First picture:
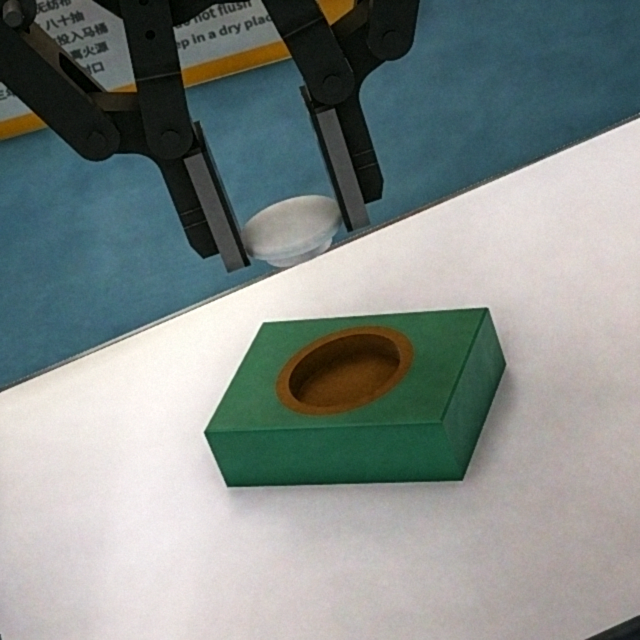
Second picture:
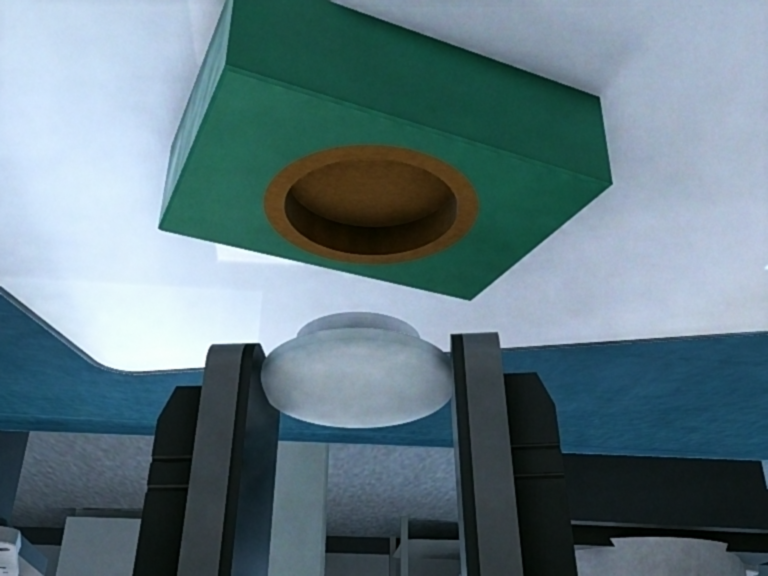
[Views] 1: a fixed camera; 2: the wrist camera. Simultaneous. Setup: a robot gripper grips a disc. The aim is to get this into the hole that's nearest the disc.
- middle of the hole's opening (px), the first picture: [344, 369]
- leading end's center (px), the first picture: [298, 247]
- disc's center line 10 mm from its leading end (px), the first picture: [287, 217]
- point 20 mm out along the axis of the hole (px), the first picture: [322, 312]
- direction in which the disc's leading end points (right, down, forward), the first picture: [0.29, 0.83, 0.48]
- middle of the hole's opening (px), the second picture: [371, 211]
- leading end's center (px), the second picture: [358, 342]
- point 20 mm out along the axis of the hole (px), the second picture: [369, 306]
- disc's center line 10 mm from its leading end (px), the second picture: [357, 402]
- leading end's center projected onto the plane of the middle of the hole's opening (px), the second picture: [362, 165]
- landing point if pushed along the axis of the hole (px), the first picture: [334, 343]
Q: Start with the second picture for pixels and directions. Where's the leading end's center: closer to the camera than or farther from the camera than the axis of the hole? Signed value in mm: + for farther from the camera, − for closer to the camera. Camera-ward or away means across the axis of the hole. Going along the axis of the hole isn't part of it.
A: -14.1
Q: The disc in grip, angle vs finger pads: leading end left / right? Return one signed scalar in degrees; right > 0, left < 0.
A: 0
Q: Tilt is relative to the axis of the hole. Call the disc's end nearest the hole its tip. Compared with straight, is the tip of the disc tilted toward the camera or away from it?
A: The tip is tilted 3° away from the camera.
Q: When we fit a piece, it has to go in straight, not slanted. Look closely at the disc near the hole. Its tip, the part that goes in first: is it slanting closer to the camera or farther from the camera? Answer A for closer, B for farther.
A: B
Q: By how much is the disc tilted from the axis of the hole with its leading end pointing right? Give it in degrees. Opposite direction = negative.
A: -1
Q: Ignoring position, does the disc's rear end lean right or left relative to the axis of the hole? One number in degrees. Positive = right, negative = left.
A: +1
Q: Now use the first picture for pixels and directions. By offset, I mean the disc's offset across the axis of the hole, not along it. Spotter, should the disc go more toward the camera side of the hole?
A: Yes
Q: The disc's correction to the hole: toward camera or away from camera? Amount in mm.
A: Toward camera, 14.2 mm.
